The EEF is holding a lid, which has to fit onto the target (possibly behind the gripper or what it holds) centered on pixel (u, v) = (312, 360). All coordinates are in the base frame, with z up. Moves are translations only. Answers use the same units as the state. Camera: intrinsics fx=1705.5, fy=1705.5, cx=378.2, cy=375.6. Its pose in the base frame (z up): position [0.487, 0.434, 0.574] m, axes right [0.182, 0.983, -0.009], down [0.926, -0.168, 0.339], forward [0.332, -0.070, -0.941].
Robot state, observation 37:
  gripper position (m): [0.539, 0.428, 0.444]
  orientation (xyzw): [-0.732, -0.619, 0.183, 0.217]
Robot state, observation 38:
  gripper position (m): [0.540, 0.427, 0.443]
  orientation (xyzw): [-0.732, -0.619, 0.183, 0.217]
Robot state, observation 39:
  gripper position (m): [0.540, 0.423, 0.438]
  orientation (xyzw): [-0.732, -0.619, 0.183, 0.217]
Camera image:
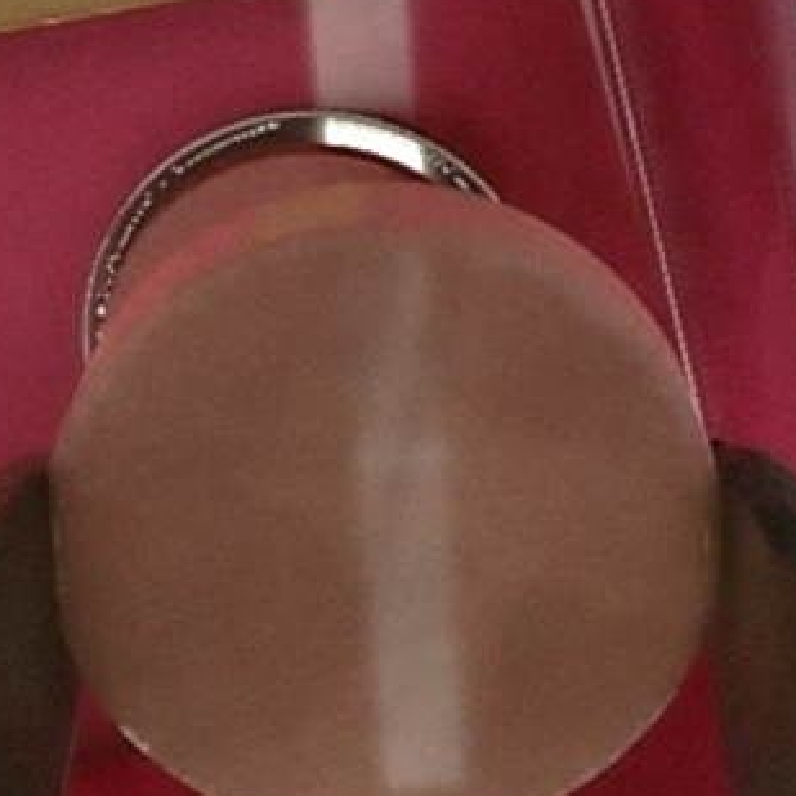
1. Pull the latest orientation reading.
[-0.732, -0.619, 0.183, 0.217]
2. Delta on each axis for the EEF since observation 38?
[0.000, -0.004, -0.005]
